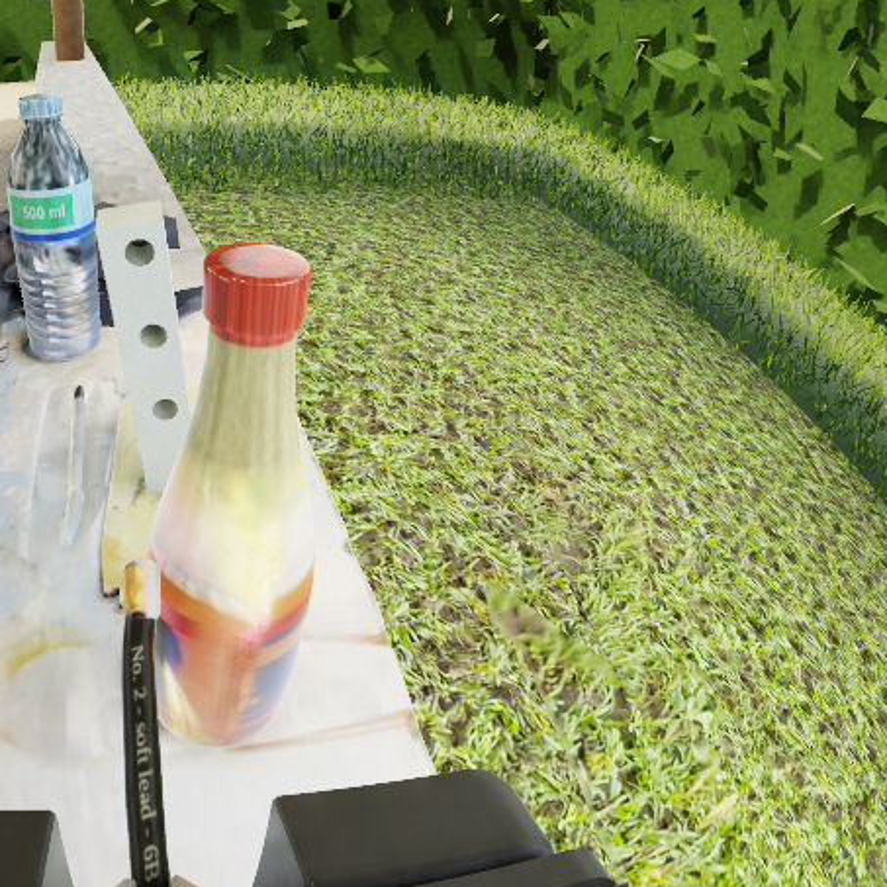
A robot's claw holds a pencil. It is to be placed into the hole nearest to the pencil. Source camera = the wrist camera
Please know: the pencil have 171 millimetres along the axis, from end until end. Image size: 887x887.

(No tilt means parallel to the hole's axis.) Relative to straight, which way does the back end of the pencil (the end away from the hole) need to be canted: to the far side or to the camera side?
Far side
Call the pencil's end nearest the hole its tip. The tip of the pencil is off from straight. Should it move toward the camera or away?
toward
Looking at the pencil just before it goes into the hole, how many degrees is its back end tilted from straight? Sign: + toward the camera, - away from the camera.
+3°
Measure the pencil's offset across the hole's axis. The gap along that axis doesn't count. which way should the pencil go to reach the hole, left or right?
right
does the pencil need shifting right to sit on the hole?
yes
